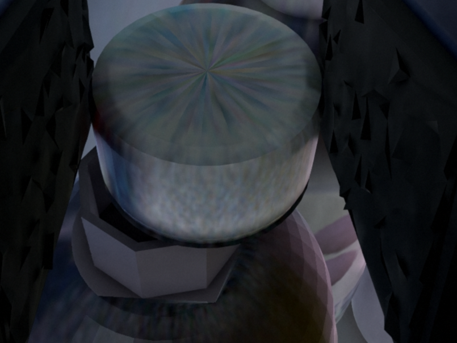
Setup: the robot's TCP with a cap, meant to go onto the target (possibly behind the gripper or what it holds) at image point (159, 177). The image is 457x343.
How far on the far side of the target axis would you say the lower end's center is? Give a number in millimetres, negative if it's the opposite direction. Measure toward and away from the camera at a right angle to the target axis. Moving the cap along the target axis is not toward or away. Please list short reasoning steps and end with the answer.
Lower end at [206, 157], target at [159, 177]
Gap along the axis ≈ 2.8 mm
Pushed straight on, it lands at [206, 168]
Its miss has a component of 6.5 px to the far side
Scale that way ≈ 5.15 px/mm
Offset = 6.5 / 5.15 = 1.3 mm
So: 1.3

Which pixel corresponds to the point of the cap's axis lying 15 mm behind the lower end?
[205, 88]

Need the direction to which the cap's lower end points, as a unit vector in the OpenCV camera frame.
[0.00, 0.65, 0.76]

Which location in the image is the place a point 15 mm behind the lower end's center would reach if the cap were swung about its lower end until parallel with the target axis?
[206, 88]
